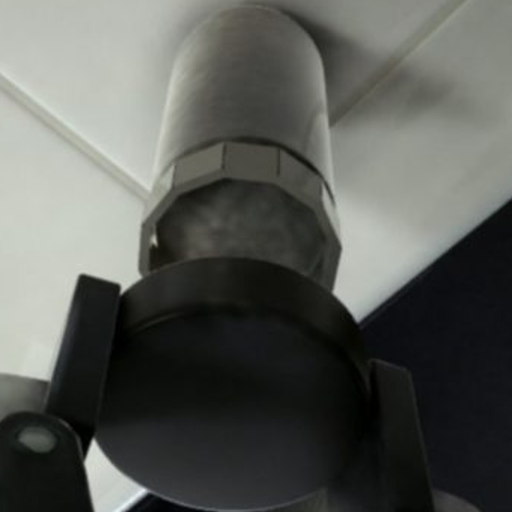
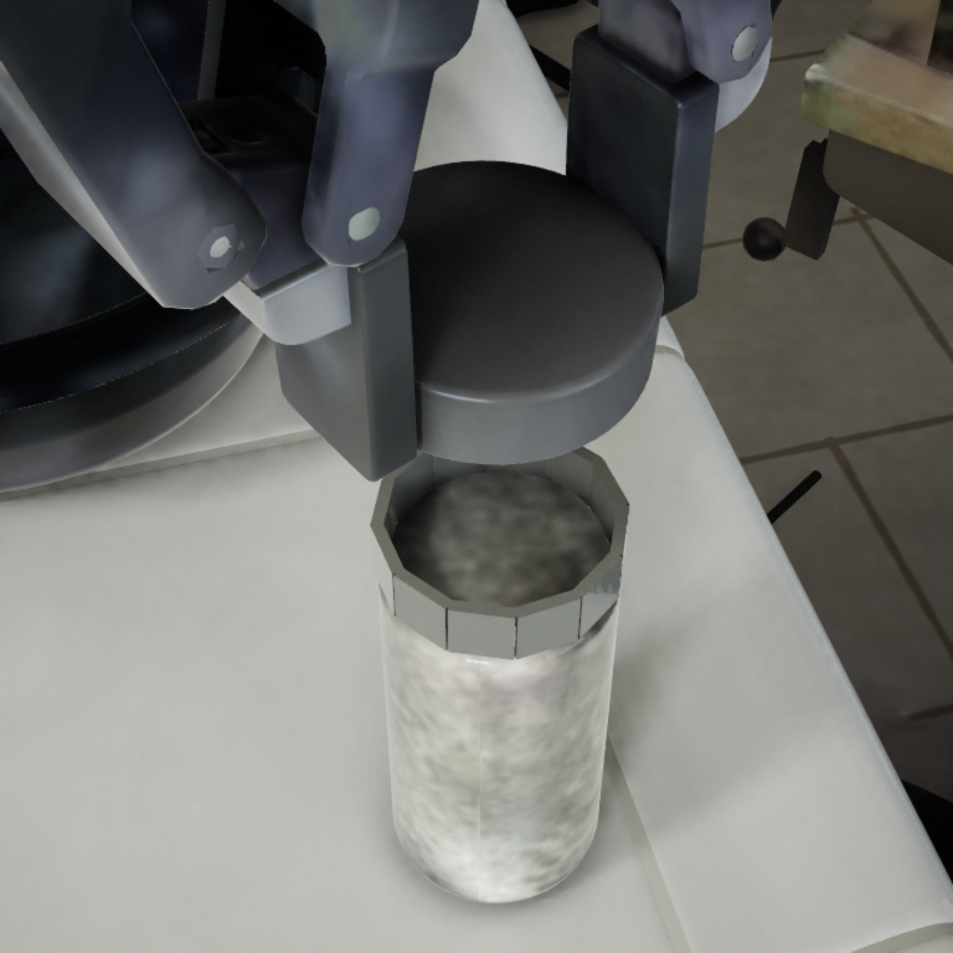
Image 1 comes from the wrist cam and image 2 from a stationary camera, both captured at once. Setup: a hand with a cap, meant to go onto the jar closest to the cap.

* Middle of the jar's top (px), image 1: [238, 260]
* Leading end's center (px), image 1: [230, 365]
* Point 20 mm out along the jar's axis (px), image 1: [235, 319]
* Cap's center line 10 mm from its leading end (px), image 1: [226, 407]
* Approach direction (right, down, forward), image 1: [0.06, -0.60, 0.80]
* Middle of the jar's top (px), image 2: [500, 513]
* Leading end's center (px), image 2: [488, 338]
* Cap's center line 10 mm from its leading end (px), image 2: [492, 287]
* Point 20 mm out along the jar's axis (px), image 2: [501, 422]
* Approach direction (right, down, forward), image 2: [0.00, 0.67, 0.74]
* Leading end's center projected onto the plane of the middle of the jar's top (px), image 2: [488, 510]
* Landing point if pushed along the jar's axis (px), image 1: [236, 251]
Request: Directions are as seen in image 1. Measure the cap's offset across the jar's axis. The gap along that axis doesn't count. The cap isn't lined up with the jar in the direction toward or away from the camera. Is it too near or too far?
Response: Too near
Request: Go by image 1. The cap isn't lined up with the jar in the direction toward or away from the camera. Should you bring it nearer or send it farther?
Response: Farther
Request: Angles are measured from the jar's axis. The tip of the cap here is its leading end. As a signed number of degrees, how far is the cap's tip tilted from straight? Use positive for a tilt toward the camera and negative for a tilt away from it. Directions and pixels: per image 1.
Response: +4°
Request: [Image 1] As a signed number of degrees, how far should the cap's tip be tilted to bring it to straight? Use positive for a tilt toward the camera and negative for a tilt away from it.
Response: -4°
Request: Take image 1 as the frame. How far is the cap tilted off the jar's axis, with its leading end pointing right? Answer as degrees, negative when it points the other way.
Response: 1
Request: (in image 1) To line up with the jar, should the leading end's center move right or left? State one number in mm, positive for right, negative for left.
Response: 0.5
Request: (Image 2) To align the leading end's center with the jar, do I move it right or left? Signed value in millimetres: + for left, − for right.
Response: -1.9
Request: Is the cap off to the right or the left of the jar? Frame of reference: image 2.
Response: It's off to the left.
